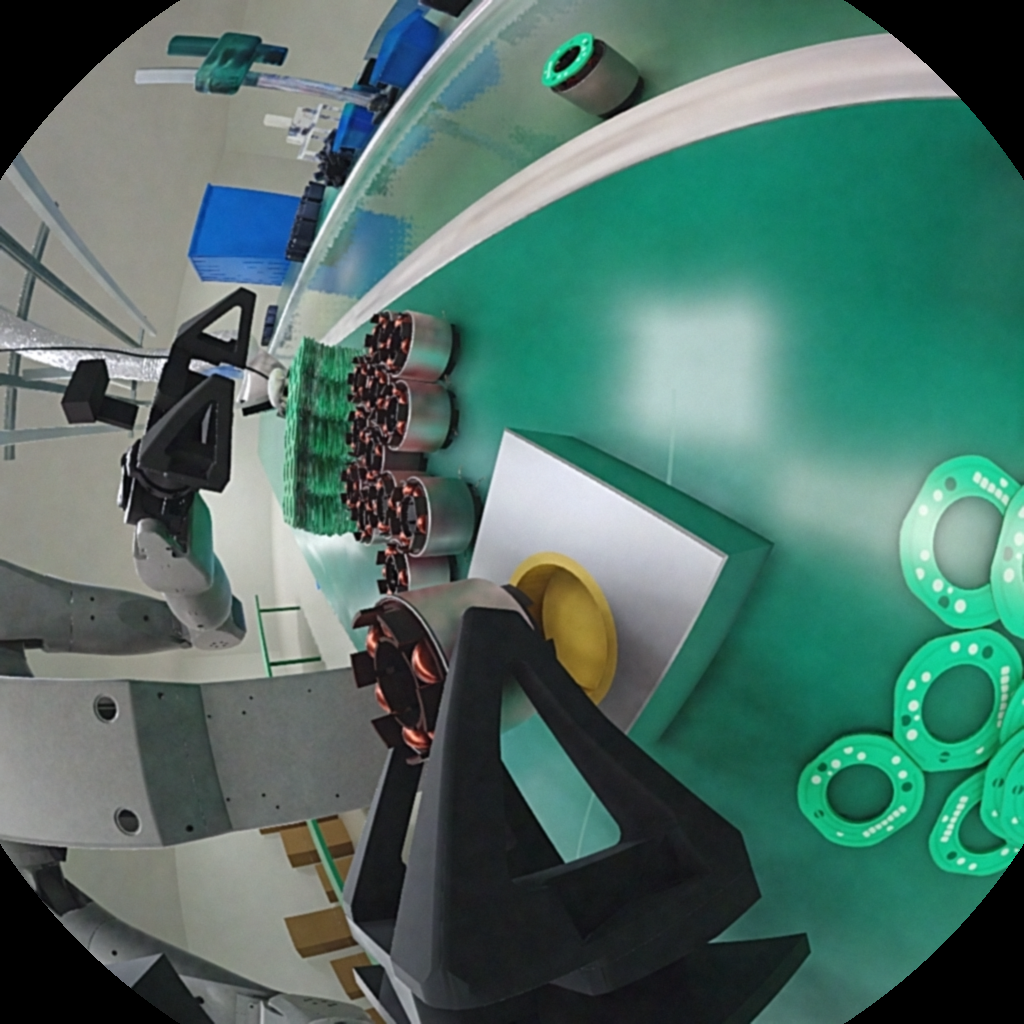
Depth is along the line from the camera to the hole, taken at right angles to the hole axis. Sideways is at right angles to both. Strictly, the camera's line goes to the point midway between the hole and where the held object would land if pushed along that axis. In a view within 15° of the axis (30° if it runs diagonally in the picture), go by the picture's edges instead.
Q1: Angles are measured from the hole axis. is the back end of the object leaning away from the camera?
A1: no
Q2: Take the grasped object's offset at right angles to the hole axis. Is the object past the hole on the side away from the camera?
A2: No
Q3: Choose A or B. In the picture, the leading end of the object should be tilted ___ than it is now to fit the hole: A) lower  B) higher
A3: A
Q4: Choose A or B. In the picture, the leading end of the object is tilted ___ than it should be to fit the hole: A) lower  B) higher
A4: B
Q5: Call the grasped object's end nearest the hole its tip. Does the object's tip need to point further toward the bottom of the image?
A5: Yes
